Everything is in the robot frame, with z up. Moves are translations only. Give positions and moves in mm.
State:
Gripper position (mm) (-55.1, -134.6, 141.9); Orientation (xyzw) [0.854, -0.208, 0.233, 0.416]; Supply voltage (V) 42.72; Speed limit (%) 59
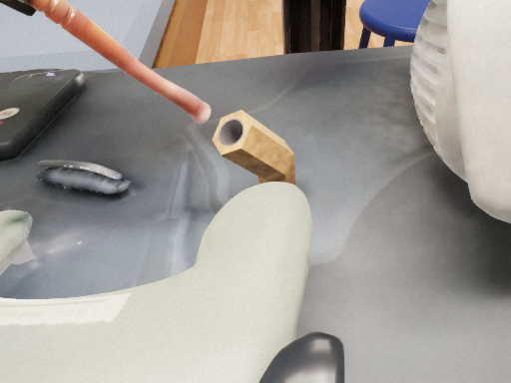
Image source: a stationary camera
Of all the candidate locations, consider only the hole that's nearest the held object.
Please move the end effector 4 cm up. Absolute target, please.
(-55.1, -134.6, 181.9)
